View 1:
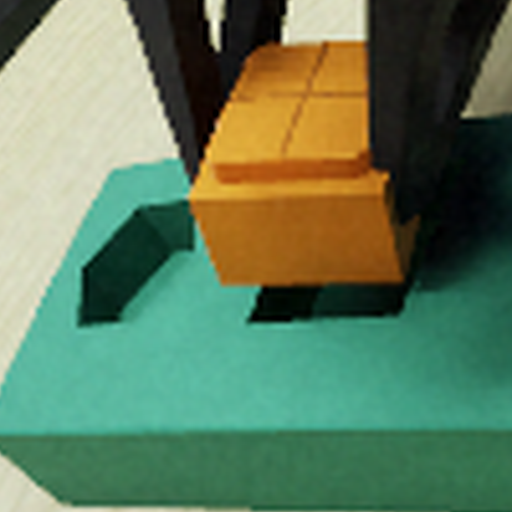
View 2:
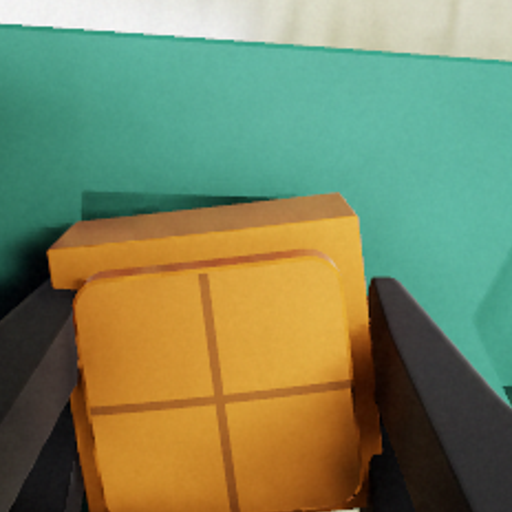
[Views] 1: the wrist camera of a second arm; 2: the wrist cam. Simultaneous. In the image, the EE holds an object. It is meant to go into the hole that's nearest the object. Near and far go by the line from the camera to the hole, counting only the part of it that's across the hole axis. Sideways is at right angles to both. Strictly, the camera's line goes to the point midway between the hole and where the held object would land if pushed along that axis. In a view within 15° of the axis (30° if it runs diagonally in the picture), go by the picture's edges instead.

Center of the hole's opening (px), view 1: [353, 239]
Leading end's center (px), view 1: [332, 208]
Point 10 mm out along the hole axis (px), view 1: [327, 198]
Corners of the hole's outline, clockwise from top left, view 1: [315, 173], [466, 157], [400, 315], [244, 324]
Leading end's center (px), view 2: [223, 337]
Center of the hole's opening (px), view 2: [205, 324]
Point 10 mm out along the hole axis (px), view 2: [225, 340]
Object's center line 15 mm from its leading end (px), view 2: [221, 373]
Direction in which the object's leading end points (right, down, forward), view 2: [-0.03, 0.00, 1.00]
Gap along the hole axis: 0.0075 m
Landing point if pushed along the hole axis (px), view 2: [208, 325]
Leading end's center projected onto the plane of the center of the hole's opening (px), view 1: [352, 238]
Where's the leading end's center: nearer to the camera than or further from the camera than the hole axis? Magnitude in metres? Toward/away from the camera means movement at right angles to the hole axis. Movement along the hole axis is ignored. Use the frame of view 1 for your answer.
Further, 0.0004 m
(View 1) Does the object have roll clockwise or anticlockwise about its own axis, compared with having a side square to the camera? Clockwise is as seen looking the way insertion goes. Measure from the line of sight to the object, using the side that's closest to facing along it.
Clockwise
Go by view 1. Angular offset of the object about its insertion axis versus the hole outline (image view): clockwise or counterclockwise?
counterclockwise
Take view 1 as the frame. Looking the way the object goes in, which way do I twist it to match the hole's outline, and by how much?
Clockwise, 10°
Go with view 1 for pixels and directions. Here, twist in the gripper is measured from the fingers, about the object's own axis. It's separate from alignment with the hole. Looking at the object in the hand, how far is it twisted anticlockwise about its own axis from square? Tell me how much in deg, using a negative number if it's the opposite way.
10
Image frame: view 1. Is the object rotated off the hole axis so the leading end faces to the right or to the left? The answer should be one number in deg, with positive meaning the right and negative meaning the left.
-13
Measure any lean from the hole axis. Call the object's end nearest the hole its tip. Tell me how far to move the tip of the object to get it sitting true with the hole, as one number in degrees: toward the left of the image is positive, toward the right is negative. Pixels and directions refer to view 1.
-13°
